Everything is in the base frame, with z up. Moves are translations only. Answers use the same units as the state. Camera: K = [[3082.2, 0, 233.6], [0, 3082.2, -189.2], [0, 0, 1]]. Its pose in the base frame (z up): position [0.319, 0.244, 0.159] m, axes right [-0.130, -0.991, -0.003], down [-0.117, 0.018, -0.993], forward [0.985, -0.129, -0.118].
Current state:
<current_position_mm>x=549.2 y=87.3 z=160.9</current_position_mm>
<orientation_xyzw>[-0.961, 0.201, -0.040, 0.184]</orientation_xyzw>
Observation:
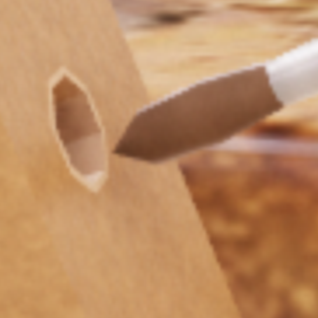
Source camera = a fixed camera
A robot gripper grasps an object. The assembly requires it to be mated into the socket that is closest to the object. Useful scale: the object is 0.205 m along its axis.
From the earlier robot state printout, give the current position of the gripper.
x=549.2 y=87.3 z=160.9
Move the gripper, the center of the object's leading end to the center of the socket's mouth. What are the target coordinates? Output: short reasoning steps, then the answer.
Now at x=549.2 y=87.3 z=160.9
Move by x=-1.6 y=3.2 z=2.8
x: 549.2 - 1.6 = 547.6
y: 87.3 + 3.2 = 90.5
z: 160.9 + 2.8 = 163.7
So: x=547.6 y=90.5 z=163.7
